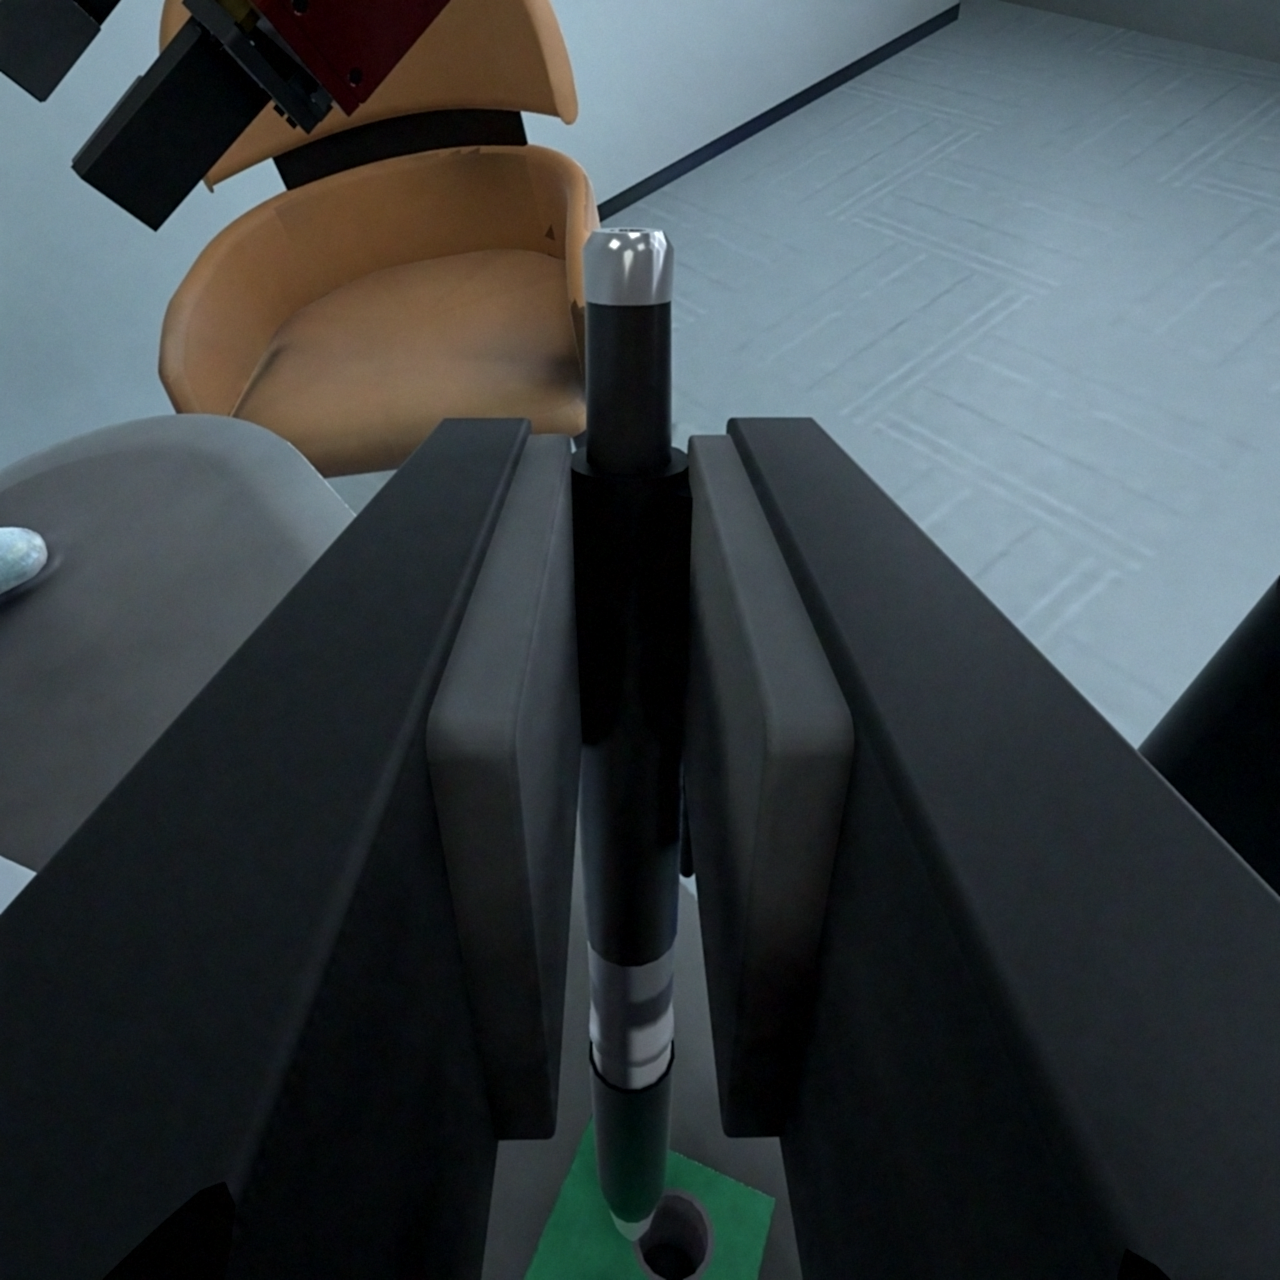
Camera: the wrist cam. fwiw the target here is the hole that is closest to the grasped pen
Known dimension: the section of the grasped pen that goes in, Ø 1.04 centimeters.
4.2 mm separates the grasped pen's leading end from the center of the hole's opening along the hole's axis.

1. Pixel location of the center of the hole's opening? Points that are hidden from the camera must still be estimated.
(673, 1236)
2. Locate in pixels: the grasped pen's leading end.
(632, 1232)
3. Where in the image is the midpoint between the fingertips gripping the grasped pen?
(629, 592)
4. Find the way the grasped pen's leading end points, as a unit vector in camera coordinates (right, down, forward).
[0.00, 0.85, 0.53]
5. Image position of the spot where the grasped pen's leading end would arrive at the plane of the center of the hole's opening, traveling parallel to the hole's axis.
(632, 1239)
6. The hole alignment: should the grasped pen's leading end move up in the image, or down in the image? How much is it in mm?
Up, 0.4 mm
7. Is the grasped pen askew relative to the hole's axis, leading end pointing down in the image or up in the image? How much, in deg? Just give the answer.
Down, 7 degrees
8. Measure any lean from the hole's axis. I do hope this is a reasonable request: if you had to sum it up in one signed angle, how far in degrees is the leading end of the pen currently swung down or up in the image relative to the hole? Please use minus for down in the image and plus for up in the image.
-7°
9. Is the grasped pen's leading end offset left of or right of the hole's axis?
Left
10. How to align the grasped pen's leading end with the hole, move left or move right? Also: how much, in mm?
Right, 6.8 mm
